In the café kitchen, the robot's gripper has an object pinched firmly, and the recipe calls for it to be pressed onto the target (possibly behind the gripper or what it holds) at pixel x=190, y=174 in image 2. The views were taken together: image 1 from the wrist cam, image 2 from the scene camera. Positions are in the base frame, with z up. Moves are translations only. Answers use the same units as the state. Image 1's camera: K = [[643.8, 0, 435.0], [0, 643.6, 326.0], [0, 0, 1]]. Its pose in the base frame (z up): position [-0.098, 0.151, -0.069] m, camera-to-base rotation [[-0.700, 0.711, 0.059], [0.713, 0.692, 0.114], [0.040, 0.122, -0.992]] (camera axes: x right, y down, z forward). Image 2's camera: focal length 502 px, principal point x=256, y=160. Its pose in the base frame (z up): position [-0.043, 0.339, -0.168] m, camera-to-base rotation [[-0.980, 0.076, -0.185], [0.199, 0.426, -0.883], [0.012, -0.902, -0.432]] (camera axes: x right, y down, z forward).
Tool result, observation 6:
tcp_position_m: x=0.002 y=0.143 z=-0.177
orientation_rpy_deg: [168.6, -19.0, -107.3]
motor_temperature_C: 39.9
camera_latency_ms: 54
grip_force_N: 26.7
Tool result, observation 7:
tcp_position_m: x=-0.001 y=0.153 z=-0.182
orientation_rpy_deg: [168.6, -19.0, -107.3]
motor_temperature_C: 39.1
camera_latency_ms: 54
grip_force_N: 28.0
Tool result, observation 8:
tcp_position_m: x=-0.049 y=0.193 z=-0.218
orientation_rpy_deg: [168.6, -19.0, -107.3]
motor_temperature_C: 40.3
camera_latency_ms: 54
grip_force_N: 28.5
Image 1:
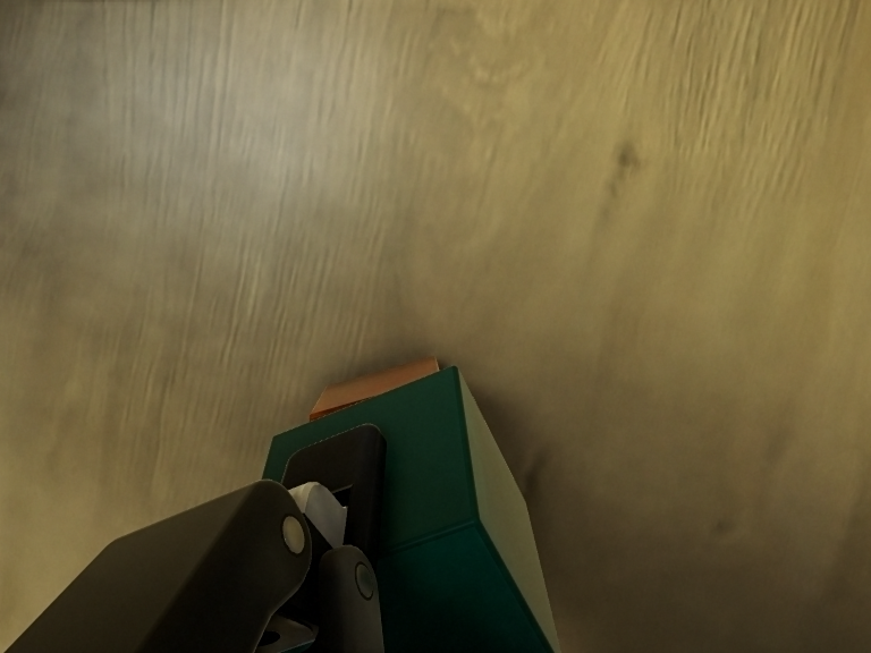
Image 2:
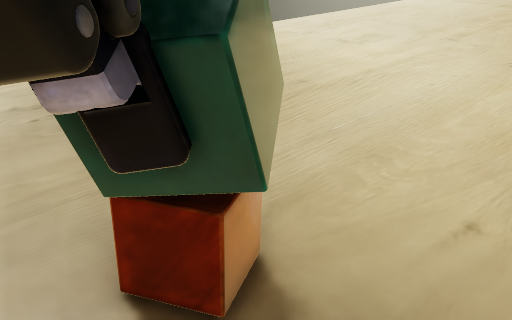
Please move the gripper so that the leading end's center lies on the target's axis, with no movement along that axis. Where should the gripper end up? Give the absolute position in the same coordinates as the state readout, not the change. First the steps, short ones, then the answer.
Now at x=-0.049 y=0.193 z=-0.218
Move by x=0.004 y=-0.001 z=0.000
x: -0.049 + 0.004 = -0.045
y: 0.193 - 0.001 = 0.192
z: -0.218 + 0.000 = -0.218
Final answer: x=-0.045 y=0.192 z=-0.218
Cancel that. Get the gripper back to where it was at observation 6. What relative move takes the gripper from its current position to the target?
x=0.051 y=-0.050 z=0.041
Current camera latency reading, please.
54 ms
